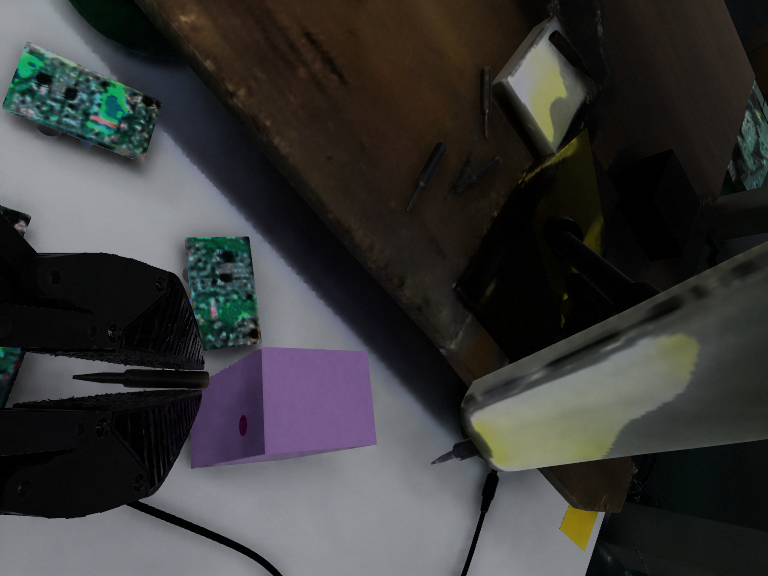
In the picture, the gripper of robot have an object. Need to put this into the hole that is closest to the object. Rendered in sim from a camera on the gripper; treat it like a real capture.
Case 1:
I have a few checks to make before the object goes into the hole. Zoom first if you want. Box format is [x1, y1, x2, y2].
[80, 280, 290, 490]
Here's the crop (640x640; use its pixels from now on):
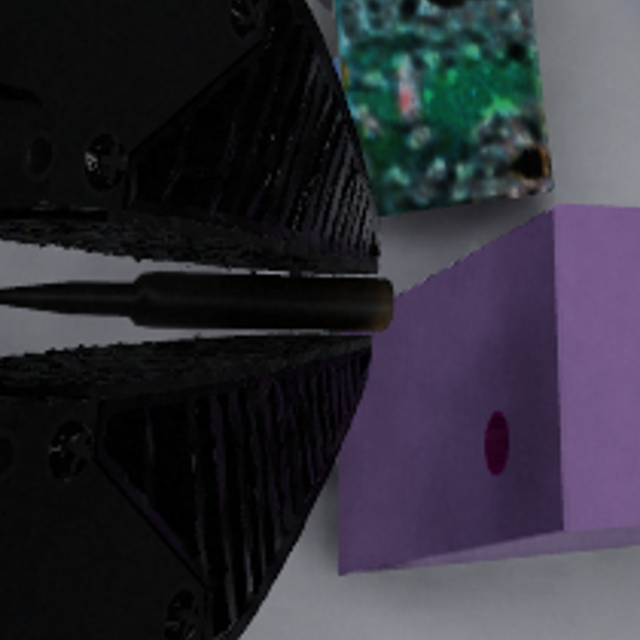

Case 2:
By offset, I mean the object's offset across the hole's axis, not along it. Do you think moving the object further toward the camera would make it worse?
Yes

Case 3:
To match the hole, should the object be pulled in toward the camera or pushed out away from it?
Pushed out

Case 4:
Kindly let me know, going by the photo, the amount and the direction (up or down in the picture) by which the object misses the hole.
Up, 17.9 mm

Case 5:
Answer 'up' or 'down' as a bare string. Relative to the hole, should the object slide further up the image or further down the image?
down

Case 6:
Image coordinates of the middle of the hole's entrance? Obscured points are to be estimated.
[496, 443]

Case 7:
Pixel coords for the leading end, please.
[386, 304]

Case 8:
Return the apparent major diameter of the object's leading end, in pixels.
54 px

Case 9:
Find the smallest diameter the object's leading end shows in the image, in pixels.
17 px

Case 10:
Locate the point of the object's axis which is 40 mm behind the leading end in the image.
[26, 297]

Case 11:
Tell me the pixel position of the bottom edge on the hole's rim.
[495, 472]

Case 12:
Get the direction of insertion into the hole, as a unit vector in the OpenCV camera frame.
[0.80, 0.11, 0.59]

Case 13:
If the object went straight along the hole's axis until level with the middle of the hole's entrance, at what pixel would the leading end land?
[511, 305]

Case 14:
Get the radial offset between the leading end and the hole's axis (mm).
18.2 mm
